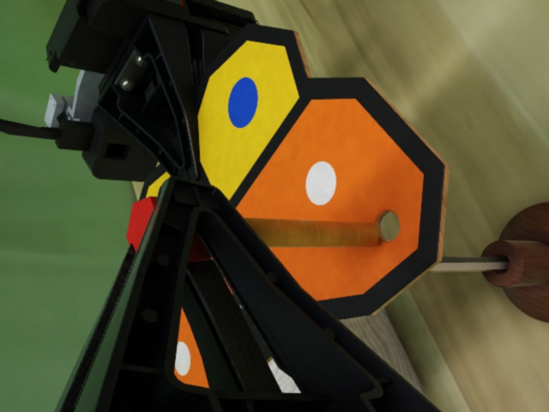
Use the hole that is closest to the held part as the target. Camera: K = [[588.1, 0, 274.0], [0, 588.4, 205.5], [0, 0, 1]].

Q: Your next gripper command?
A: Shift the held part 2.9 mm toward the top of the picture and 3.8 mm toward the viewer. Then slide it straight in.

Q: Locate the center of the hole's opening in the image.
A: (386, 226)

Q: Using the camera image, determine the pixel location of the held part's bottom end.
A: (372, 234)

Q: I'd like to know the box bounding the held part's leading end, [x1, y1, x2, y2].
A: [363, 222, 382, 247]

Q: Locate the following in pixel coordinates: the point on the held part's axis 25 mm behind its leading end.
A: (317, 233)

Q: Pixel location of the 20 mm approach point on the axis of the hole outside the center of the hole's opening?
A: (343, 224)

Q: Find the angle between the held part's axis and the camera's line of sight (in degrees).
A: 41

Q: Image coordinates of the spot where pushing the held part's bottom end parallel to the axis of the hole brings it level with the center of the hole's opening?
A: (377, 235)

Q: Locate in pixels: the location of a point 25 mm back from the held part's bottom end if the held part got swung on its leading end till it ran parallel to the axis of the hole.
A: (316, 233)
